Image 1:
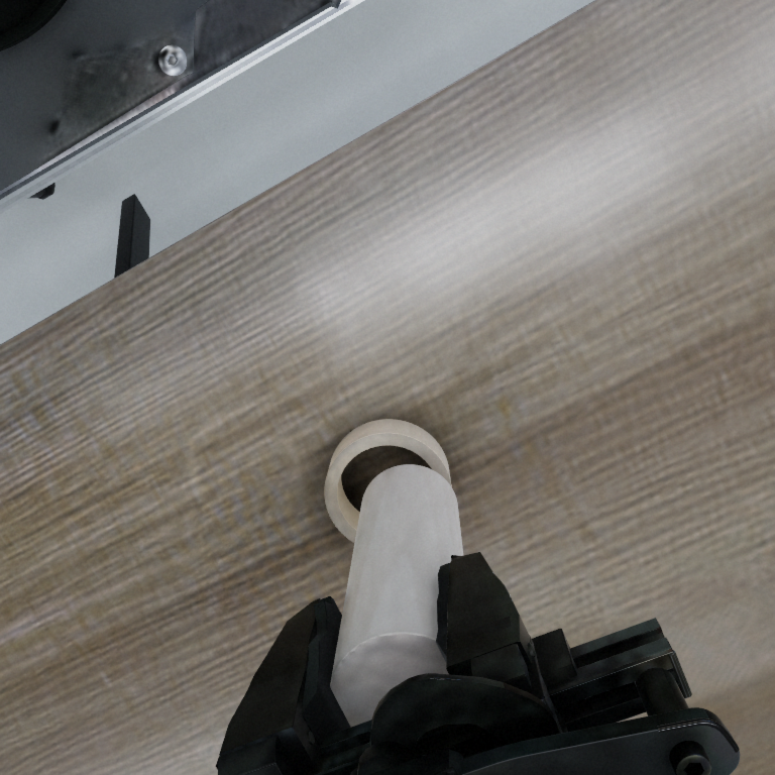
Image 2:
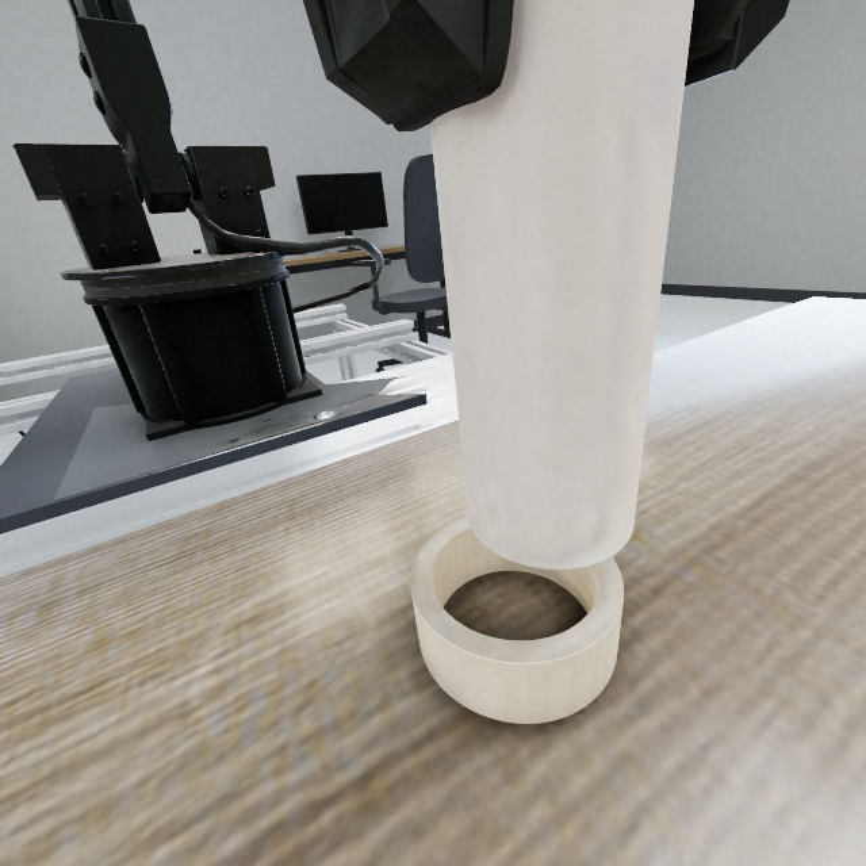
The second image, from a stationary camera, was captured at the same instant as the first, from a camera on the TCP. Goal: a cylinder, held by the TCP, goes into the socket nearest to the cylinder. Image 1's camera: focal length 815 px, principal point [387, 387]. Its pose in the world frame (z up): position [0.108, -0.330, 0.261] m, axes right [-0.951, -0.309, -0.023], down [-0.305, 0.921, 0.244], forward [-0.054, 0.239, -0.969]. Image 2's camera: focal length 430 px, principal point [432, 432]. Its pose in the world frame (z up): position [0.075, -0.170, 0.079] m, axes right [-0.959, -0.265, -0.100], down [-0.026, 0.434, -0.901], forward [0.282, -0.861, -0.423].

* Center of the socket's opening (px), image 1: [388, 494]
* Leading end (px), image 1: [409, 509]
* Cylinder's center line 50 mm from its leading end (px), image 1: [407, 591]
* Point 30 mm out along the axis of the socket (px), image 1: [385, 533]
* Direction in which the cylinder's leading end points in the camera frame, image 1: [0.04, -0.26, 0.96]
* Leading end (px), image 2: [547, 513]
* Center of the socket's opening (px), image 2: [512, 569]
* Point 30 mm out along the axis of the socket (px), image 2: [508, 434]
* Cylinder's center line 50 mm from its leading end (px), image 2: [548, 216]
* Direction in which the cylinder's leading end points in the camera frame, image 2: [0.11, 0.89, 0.44]
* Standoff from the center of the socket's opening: 12.5 mm
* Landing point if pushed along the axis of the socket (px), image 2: [546, 565]
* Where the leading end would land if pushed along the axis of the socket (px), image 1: [409, 493]
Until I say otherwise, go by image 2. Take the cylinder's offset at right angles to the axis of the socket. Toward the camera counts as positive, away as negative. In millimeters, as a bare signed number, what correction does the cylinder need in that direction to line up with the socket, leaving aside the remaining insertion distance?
1.8
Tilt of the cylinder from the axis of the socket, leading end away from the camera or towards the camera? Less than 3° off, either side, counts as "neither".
neither
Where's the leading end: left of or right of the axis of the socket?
Right
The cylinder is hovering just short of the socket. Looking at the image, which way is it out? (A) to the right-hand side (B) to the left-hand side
A
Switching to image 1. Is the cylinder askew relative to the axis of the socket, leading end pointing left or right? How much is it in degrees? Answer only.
Right, 1°
